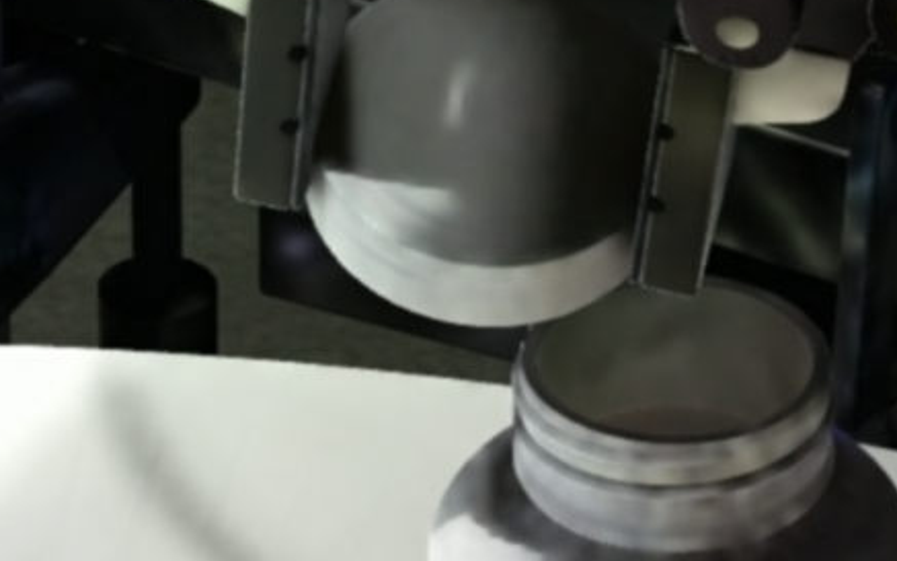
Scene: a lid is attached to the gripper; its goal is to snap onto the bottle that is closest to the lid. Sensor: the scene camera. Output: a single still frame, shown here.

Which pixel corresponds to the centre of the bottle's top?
[674, 356]
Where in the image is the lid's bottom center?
[486, 174]
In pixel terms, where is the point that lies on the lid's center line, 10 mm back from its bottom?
[491, 121]
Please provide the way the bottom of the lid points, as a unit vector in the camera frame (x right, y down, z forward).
[-0.02, 0.53, 0.85]
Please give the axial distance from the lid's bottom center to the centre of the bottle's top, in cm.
2.85 cm
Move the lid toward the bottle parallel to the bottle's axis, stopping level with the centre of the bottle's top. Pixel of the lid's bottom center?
[488, 390]
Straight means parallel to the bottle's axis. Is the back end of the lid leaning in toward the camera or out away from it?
toward
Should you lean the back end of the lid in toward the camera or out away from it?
away
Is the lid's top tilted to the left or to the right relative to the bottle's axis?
Right
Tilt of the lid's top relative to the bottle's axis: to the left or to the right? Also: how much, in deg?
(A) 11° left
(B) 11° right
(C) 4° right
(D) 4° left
C
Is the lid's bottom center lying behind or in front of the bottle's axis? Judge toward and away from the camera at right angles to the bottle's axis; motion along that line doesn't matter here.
In front
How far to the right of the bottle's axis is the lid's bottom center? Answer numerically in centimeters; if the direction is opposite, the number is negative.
-2.09
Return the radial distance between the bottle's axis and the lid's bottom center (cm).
2.19 cm
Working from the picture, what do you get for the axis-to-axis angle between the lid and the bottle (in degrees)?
23°
